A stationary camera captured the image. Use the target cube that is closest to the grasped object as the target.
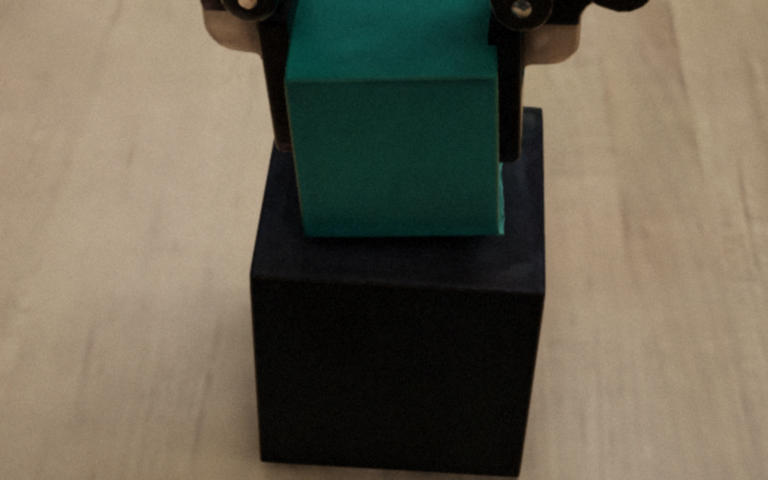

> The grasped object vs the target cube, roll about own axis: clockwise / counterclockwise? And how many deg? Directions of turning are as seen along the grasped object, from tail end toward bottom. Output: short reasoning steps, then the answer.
Across its bottom, its midline runs from (311, 174) to (504, 171)
Matched to the target cube, that would run from (311, 172) to (504, 172)
So it's rolled about 1° counterclockwise
Final answer: 1° counterclockwise
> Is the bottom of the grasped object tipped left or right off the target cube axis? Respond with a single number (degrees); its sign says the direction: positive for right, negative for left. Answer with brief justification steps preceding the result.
Bottom at (407, 172)
30 mm back along its center line: (401, 71)
If it were straight, that would be at (412, 70)
The difference has a component of 11.0 px left
At about 4.52 px/mm, that's 11.0 / 4.52 = 2.4 mm
Its tail end leans asin(2.4 / 30) = 5° that way, so its bottom points right
Final answer: 5
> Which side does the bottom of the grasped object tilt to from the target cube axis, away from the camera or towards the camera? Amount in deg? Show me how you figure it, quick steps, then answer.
If it were straight, the grasped object would be seen about 49° from end-on
It's seen about 49° from end-on
Its tail end leans 49 - 49 = 0°
Final answer: 0°
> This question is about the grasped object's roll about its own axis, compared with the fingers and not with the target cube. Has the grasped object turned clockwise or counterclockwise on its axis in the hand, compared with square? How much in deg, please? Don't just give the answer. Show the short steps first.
Across its bottom, its midline runs from (311, 174) to (504, 171)
Square in the fingers, that would run from (312, 168) to (504, 177)
So it's rolled about 5° counterclockwise
Final answer: 5° counterclockwise
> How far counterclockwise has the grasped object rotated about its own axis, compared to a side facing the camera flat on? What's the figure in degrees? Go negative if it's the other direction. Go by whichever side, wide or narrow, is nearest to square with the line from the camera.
-4
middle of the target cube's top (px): (405, 185)
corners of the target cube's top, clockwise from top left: (281, 90), (543, 106), (547, 294), (247, 275)
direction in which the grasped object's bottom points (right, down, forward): [0.06, 0.72, 0.69]
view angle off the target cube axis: 48°
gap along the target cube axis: 3.5 mm
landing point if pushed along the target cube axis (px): (407, 184)
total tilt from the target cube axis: 5°
